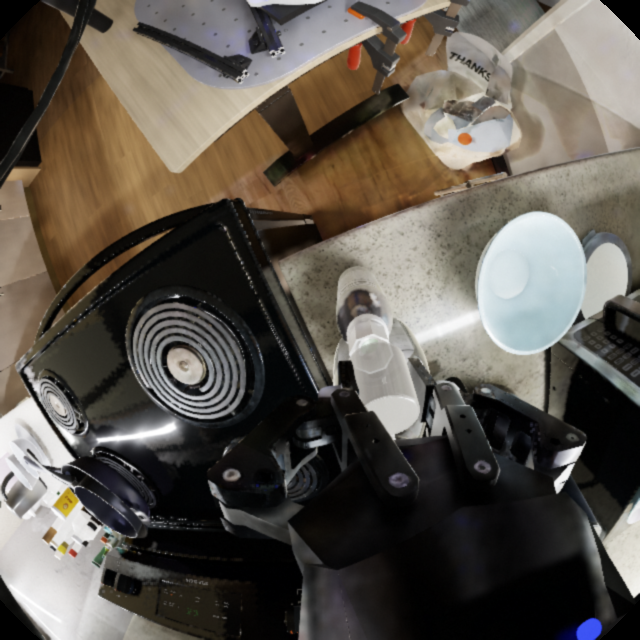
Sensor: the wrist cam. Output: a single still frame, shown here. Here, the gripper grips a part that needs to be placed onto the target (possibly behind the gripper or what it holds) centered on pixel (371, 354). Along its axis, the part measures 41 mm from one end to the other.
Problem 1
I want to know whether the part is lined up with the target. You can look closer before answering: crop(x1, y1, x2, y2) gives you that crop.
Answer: crop(310, 280, 470, 440)
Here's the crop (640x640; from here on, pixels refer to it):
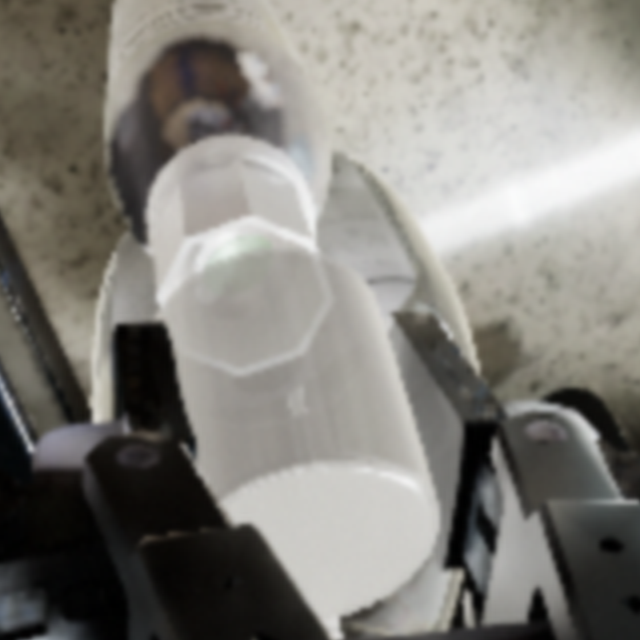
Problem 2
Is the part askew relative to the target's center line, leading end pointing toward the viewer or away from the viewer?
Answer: Toward
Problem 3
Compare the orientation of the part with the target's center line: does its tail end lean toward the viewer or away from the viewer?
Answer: Away
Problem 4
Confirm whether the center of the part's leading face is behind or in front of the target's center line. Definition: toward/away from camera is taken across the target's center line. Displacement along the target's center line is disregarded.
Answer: In front
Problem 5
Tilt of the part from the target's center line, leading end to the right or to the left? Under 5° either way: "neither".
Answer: neither
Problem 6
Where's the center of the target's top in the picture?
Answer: (245, 298)
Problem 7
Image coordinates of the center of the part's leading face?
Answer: (265, 343)
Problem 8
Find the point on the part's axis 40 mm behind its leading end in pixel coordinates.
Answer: (312, 546)
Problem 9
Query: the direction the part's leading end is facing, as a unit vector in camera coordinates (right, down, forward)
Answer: [0.00, -0.52, 0.85]
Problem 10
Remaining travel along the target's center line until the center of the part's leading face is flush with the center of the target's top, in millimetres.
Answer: 20.8 mm
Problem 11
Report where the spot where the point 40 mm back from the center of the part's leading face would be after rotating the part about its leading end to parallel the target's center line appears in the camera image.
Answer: (296, 498)
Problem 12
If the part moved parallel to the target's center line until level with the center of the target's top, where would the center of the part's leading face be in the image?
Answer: (252, 284)
